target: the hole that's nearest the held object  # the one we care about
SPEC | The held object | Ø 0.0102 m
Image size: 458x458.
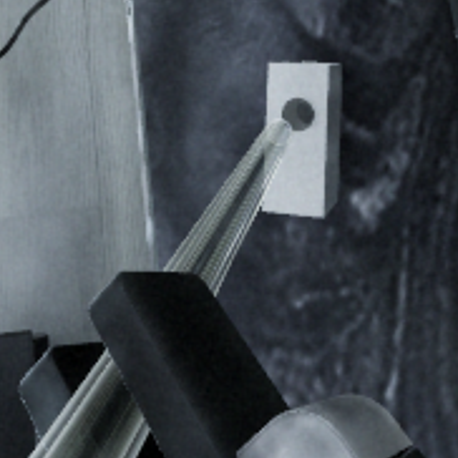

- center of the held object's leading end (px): [279, 132]
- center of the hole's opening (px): [297, 114]
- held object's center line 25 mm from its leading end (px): [270, 146]
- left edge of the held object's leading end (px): [265, 131]
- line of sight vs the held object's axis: 13°
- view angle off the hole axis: 12°
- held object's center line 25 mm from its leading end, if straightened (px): [262, 139]
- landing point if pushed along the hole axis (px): [285, 129]
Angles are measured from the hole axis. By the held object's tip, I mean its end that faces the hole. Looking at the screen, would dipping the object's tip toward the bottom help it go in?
Yes
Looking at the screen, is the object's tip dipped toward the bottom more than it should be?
No
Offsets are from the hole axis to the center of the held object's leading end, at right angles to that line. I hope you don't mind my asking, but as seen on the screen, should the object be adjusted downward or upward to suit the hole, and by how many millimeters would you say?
Upward, 6 mm
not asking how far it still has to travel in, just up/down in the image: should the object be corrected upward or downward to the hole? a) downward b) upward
b
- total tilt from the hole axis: 8°
